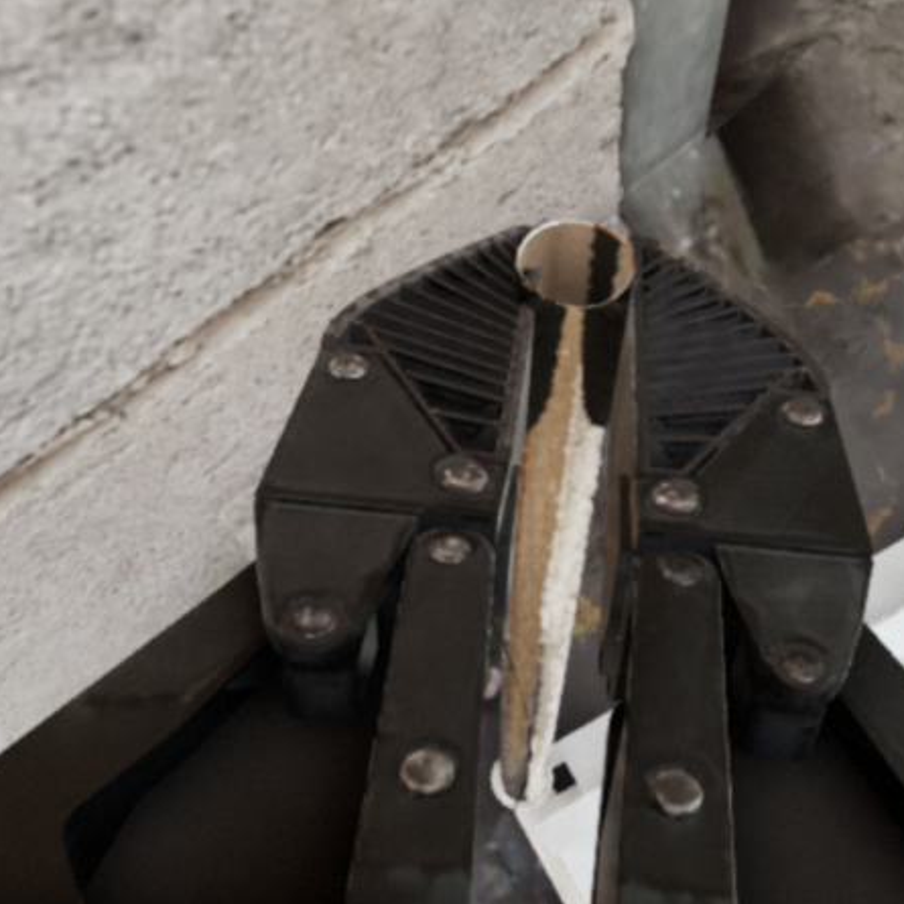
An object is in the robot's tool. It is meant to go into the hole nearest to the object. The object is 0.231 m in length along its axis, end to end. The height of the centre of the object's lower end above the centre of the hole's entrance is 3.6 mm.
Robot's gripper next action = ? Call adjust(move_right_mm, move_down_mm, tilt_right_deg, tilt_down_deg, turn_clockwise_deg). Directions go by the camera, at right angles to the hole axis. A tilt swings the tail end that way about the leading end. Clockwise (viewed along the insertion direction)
adjust(-0.1, 0.4, -2, 16, 0)
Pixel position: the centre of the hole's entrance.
[522, 778]
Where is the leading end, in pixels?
[522, 776]
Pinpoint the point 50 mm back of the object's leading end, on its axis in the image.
[527, 725]
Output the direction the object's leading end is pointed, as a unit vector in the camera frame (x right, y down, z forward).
[-0.07, 0.50, 0.87]
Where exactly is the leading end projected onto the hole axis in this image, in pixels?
[521, 778]
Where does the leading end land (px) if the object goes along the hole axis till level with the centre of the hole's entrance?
[522, 777]
